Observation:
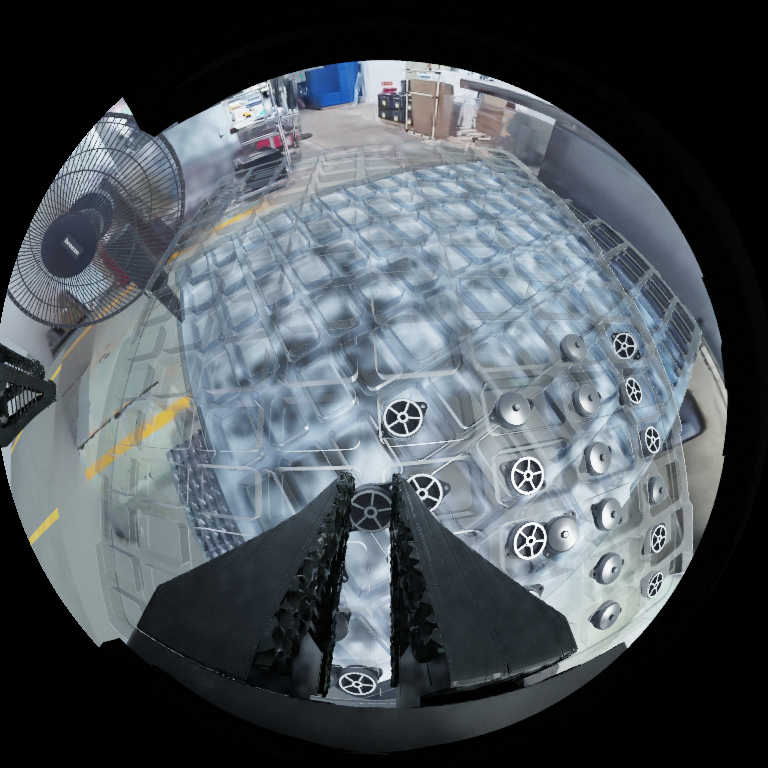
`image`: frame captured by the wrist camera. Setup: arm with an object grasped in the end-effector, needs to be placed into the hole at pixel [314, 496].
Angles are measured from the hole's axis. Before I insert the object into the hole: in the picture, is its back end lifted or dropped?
Dropped

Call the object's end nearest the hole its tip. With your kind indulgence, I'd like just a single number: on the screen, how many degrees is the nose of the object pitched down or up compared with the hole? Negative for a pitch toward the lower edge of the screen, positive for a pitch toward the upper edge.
+18°

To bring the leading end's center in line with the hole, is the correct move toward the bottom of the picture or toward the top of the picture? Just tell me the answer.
Up

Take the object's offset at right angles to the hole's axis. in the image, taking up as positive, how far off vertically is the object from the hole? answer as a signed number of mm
-3 mm
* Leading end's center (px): (371, 505)
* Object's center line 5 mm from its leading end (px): (371, 510)
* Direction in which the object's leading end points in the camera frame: [0.01, 0.08, 1.00]
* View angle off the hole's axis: 17°
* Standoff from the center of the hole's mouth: 5 mm
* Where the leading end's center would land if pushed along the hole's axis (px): (372, 505)
